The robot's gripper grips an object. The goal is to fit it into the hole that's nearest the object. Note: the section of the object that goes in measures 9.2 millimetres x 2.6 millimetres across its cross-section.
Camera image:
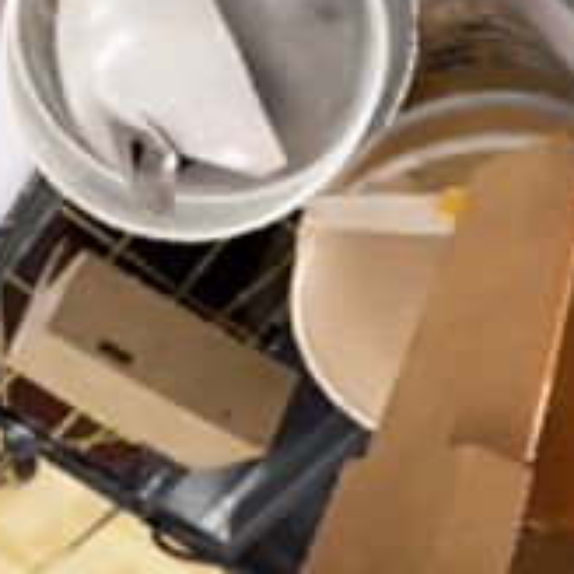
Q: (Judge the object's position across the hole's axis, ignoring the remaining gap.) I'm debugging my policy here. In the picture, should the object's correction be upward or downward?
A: Downward
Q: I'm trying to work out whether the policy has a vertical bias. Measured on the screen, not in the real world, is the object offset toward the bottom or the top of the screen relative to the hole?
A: Top
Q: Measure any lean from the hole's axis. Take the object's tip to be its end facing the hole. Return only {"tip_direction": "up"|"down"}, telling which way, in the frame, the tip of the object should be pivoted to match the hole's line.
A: {"tip_direction": "down"}
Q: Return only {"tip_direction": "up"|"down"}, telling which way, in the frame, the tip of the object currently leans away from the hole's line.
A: {"tip_direction": "up"}
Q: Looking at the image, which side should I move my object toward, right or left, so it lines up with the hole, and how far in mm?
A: Right, 1 mm
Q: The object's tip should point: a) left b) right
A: a
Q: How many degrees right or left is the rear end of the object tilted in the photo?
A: 2° left.
